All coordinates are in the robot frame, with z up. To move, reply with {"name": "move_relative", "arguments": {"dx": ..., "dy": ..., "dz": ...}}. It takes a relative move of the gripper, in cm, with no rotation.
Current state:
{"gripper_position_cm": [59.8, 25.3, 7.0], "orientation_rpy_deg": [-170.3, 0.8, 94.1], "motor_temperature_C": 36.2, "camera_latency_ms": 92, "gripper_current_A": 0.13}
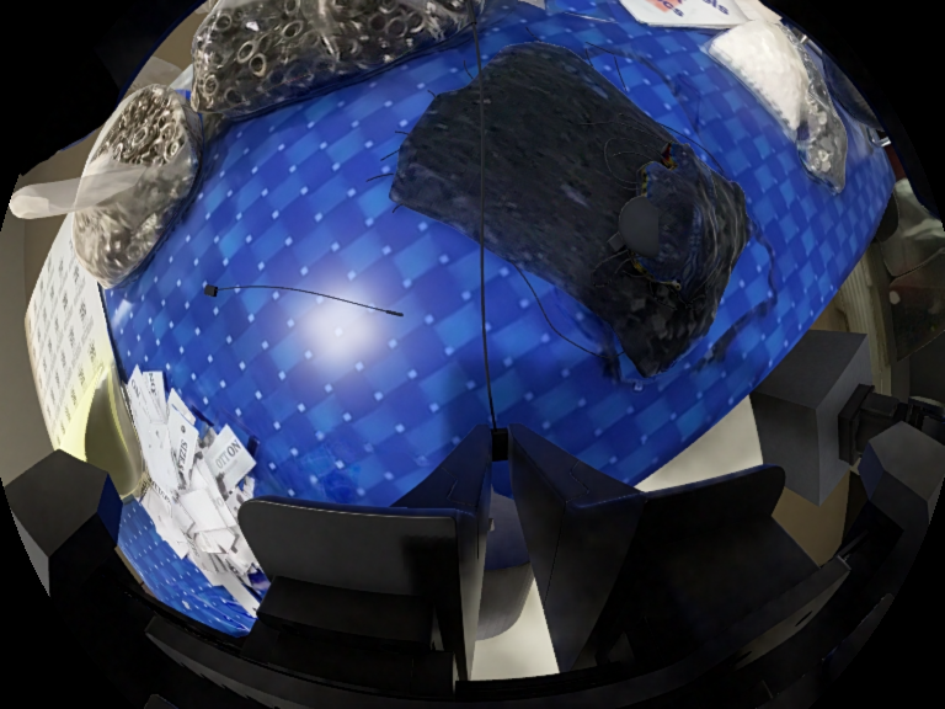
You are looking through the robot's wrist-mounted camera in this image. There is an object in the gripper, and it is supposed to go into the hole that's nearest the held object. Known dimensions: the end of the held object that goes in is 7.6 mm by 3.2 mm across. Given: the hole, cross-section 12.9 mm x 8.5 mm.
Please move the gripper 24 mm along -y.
{"name": "move_relative", "arguments": {"dx": 0.0, "dy": -2.4, "dz": 0.0}}
